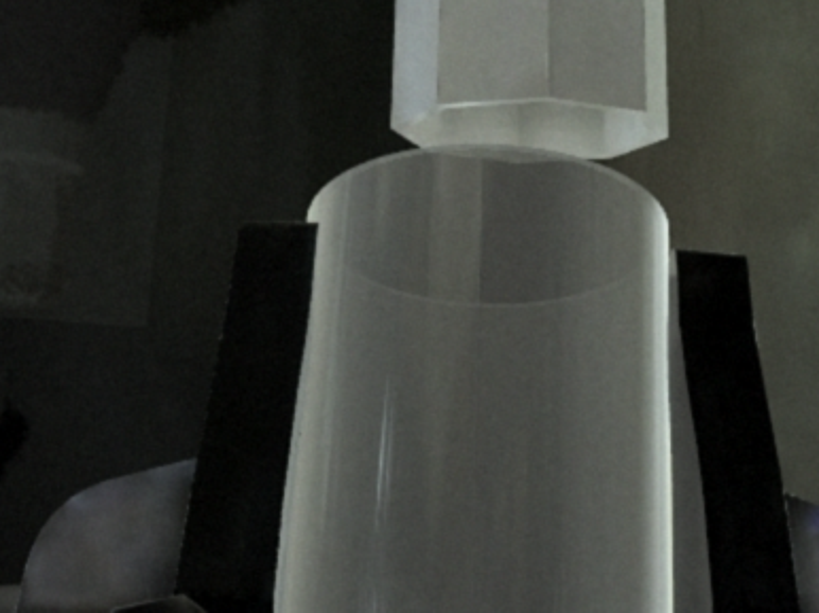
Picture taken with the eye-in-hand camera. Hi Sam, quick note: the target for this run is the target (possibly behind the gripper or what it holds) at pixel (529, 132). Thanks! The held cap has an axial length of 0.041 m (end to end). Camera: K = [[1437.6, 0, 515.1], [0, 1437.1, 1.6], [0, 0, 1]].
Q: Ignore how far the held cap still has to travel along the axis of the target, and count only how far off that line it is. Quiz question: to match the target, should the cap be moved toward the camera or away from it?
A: Away from it

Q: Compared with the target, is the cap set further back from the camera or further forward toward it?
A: Further forward

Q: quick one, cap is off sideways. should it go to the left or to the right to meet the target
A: to the right

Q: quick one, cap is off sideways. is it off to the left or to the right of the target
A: to the left

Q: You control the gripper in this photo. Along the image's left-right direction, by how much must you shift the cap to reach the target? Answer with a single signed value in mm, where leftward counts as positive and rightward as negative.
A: -4.2 mm

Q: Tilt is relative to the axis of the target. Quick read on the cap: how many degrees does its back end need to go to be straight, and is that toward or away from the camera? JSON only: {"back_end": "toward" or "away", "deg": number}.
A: {"back_end": "away", "deg": 16.7}

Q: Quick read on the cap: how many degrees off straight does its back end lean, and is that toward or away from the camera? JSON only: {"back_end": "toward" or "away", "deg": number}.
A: {"back_end": "toward", "deg": 16.7}
